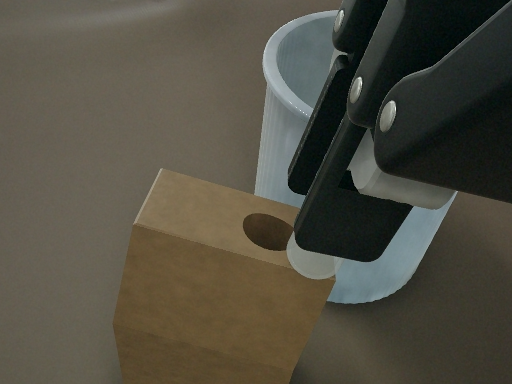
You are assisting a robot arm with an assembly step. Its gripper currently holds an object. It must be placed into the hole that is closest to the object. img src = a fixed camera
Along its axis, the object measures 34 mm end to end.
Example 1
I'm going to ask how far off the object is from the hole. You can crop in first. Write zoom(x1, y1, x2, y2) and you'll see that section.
zoom(190, 120, 430, 360)
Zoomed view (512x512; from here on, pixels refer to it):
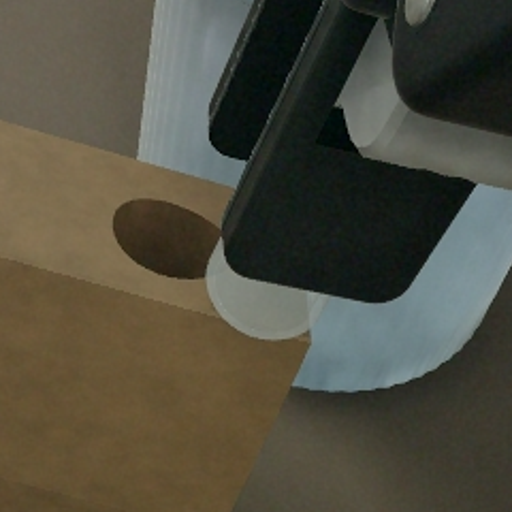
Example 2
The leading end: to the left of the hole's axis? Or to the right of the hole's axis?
Right
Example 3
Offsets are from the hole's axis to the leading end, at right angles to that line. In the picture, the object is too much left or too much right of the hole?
Too much right
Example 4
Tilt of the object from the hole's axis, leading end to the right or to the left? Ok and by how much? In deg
Left, 3°
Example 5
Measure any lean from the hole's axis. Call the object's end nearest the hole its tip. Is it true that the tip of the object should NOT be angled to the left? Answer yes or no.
yes
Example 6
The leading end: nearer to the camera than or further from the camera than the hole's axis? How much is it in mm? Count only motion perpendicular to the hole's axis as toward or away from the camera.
Nearer, 7.7 mm
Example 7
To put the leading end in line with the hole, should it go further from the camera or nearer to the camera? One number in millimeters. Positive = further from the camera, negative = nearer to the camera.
7.7
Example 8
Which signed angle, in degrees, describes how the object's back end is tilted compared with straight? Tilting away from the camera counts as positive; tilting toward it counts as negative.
-10°
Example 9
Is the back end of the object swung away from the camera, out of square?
No
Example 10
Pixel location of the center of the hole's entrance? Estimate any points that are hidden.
(172, 238)
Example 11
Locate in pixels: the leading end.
(261, 292)
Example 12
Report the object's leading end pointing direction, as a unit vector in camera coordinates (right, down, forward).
[-0.27, 0.72, 0.64]
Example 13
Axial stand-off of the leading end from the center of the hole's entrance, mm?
2.6 mm
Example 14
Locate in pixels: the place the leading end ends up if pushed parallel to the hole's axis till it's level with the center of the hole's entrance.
(255, 307)
